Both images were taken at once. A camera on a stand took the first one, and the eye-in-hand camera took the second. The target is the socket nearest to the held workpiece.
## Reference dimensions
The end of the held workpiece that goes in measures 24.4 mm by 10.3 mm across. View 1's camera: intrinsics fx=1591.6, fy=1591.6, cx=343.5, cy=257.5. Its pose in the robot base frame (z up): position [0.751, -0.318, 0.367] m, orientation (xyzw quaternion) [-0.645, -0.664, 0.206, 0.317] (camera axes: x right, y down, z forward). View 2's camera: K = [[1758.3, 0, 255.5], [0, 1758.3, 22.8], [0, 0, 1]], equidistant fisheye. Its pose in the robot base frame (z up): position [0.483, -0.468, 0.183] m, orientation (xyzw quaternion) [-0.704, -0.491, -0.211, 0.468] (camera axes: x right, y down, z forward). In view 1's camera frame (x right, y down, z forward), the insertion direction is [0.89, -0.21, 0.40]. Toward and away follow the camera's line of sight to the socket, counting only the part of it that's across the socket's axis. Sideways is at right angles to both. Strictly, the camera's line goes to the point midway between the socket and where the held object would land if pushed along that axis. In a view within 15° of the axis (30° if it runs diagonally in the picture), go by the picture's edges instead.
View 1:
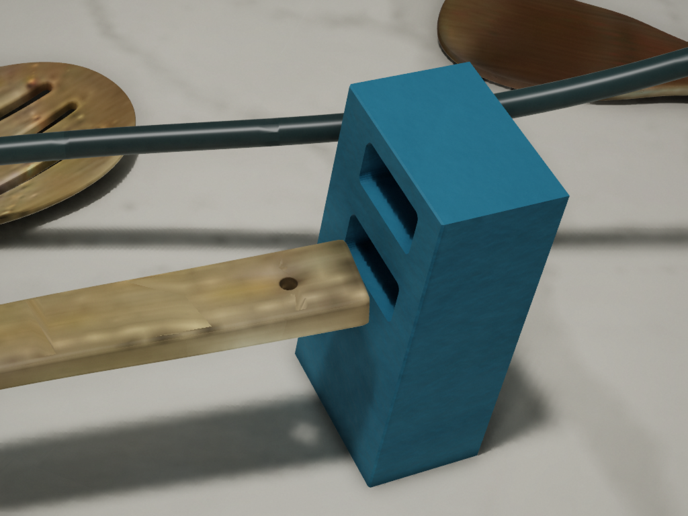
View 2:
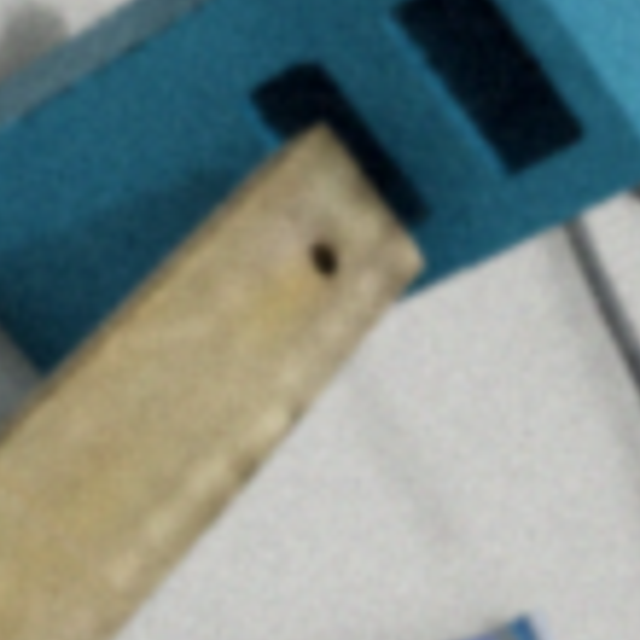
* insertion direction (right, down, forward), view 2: [0.28, -0.42, 0.86]
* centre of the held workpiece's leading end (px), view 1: x=358, y=280
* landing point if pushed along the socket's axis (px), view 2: x=365, y=179
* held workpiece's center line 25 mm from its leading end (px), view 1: x=264, y=299
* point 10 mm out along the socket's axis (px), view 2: x=314, y=195
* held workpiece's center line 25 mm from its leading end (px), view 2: x=270, y=291
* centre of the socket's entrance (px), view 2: x=333, y=158
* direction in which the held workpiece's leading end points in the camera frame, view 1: [0.96, -0.19, 0.21]
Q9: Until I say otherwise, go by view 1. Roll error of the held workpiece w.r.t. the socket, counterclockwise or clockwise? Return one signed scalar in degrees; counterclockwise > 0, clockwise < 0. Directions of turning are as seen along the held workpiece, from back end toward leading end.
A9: 4.8
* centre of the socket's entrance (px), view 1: x=370, y=267
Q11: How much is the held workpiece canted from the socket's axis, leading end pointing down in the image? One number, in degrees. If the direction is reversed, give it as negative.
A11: 2.0
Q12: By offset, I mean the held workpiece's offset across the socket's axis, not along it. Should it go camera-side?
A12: No.
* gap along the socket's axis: 6 mm
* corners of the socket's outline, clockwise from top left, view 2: x=231, y=101, x=313, y=53, x=435, y=215, x=351, y=257
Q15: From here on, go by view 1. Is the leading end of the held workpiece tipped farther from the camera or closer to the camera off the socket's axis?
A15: closer
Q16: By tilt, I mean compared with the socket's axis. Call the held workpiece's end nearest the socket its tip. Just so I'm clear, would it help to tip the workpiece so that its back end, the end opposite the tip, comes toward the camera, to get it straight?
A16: Yes
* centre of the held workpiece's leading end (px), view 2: x=354, y=202
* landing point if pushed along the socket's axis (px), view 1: x=380, y=275
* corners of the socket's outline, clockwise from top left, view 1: x=351, y=209, x=400, y=287, x=389, y=325, x=343, y=248
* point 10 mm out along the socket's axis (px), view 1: x=336, y=275
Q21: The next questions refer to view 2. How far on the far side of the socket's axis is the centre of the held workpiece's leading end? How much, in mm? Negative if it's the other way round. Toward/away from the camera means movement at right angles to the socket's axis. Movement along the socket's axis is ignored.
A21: 1
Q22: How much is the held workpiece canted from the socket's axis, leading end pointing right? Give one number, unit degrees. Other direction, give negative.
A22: 10.9
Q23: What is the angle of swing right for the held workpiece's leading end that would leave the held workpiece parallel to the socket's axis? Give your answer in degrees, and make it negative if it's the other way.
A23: -10.9
